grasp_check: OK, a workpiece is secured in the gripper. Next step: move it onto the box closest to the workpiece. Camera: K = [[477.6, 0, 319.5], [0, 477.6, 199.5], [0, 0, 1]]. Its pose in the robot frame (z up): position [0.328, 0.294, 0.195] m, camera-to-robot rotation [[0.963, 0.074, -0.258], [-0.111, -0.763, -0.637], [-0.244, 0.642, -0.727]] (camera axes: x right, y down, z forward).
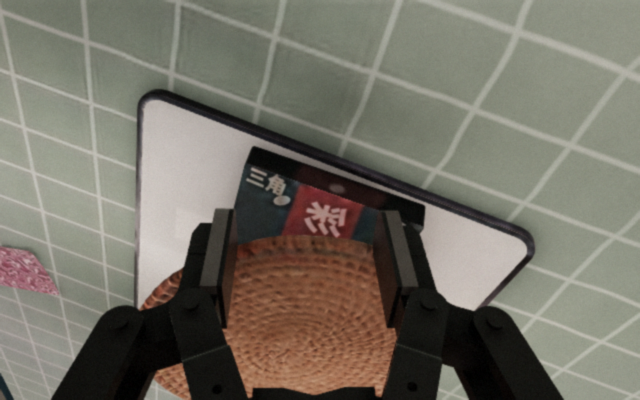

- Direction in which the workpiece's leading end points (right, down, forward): [-0.06, -0.66, 0.75]
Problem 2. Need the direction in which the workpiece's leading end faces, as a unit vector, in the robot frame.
[-0.30, 0.03, -0.95]
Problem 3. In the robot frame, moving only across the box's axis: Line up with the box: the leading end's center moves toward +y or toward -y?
-y
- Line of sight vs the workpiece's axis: 58 degrees
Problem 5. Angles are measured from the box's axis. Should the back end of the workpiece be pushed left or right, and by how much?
Left, 17°
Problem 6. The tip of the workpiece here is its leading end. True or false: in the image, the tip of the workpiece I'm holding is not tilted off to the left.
False
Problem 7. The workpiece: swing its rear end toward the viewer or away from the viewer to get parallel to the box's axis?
Away
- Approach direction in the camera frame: [0.24, -0.64, 0.73]
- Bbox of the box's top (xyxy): [206, 154, 424, 355]
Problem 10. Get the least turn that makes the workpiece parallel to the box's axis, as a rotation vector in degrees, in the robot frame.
[-2, -17, 0]
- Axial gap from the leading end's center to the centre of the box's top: 52 mm
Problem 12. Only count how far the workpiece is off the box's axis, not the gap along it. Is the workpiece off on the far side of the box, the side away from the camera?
No
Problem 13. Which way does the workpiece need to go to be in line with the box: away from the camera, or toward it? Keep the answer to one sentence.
It needs to go away from the camera.
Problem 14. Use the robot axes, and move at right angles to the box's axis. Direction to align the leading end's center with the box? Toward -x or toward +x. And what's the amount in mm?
-x, 15 mm
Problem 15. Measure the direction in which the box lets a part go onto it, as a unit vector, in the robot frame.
[0.00, 0.00, -1.00]
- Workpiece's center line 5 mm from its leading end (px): (295, 351)
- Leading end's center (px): (295, 342)
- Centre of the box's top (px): (297, 272)
